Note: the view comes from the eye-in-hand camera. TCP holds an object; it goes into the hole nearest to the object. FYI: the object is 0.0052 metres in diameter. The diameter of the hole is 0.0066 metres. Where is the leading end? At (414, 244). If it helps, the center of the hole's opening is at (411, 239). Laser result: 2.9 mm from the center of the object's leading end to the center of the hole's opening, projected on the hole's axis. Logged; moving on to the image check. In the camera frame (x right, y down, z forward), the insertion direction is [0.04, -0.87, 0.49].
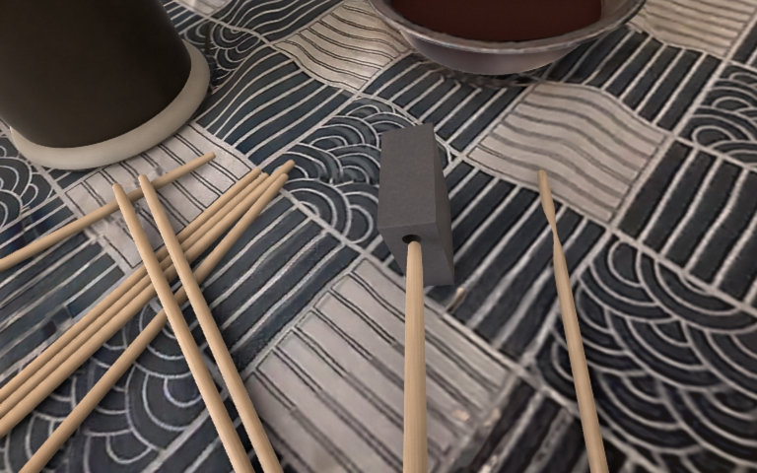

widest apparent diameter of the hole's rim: 20 px
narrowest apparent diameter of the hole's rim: 10 px
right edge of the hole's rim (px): (421, 239)
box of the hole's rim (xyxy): [401, 234, 421, 244]
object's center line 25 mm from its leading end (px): (414, 314)
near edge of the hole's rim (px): (411, 234)
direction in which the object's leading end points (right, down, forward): [0.06, -0.75, 0.65]
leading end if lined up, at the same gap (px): (411, 247)
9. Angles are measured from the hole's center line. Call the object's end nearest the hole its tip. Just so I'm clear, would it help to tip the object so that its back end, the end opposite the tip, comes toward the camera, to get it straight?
No
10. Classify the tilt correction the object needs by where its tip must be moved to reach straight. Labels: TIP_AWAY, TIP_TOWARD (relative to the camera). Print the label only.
TIP_TOWARD
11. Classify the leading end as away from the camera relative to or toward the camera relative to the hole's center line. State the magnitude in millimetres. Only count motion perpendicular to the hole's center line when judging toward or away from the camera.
toward, 2.0 mm
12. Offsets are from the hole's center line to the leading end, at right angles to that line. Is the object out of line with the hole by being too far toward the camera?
Yes
